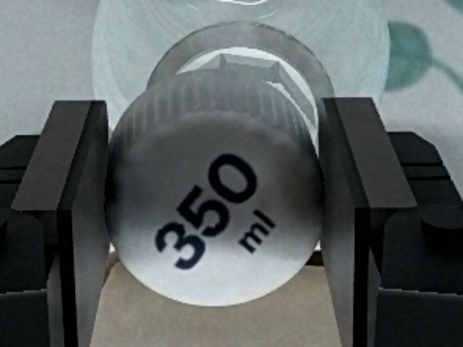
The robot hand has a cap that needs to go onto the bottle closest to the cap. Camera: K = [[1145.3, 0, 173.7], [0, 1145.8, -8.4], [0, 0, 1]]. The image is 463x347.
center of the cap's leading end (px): (210, 163)
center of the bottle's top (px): (239, 148)
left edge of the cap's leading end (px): (106, 162)
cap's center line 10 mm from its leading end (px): (214, 197)
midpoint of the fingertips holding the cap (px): (214, 183)
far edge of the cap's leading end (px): (207, 253)
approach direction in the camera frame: [0.06, -0.25, 0.97]
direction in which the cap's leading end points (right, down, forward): [-0.02, -0.32, 0.95]
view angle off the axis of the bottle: 22 degrees
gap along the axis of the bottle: 13.1 mm
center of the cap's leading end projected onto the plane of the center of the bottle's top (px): (212, 129)
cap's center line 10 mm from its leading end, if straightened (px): (208, 192)

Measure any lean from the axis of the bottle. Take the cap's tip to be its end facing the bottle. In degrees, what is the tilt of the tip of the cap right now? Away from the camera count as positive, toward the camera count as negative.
-4°

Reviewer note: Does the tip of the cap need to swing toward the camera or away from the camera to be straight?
The tip needs to swing 4° away from the camera.

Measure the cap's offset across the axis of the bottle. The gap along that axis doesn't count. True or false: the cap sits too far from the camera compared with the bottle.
False

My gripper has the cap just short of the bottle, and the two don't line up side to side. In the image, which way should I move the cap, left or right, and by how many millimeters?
Right, 4.1 mm

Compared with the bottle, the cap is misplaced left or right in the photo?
Left

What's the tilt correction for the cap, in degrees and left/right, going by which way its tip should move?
5° right

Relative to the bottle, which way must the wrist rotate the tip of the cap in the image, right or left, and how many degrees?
Right, 5 degrees
